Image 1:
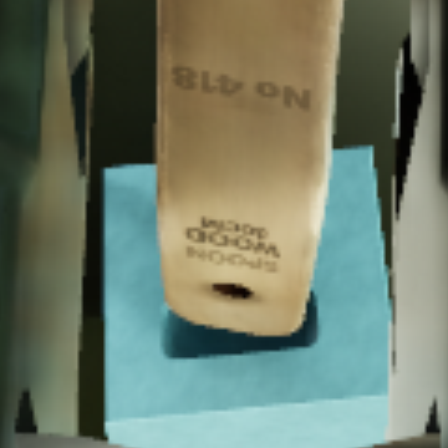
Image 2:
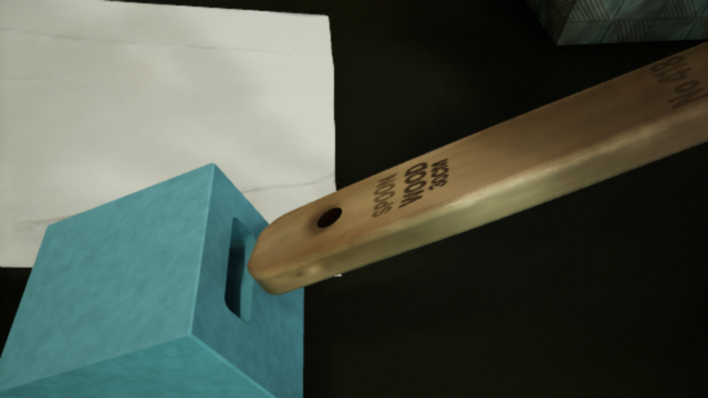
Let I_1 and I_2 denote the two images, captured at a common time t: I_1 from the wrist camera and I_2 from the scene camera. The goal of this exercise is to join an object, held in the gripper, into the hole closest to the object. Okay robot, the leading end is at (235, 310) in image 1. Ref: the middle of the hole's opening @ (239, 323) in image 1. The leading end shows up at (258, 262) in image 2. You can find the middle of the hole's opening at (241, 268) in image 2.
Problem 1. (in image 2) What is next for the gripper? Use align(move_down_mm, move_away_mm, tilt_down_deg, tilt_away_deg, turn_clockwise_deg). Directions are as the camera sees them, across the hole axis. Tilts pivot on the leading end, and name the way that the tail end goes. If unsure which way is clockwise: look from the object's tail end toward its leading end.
align(0.1, -0.5, 3, 8, -15)
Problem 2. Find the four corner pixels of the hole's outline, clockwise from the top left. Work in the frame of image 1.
(160, 300), (315, 286), (320, 346), (161, 361)
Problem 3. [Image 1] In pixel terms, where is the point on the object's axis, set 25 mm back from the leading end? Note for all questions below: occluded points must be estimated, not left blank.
(237, 257)
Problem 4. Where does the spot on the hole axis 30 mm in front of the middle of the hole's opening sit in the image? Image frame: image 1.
(231, 235)
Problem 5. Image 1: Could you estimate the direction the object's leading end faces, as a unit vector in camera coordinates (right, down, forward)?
[-0.11, 0.50, 0.86]
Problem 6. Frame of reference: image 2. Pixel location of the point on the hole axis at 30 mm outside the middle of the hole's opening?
(363, 229)
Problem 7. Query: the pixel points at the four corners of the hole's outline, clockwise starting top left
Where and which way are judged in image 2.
(233, 213), (256, 238), (249, 327), (223, 304)
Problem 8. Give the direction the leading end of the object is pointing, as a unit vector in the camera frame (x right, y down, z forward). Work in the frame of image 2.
[-0.85, 0.35, 0.40]
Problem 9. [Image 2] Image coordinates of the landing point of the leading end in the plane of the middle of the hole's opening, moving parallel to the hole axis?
(242, 267)
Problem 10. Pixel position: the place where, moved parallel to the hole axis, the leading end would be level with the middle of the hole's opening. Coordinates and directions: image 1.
(237, 322)
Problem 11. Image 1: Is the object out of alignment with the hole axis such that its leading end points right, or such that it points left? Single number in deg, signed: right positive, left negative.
-2
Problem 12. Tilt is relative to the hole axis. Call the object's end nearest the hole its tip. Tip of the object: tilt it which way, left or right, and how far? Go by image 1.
2° to the right
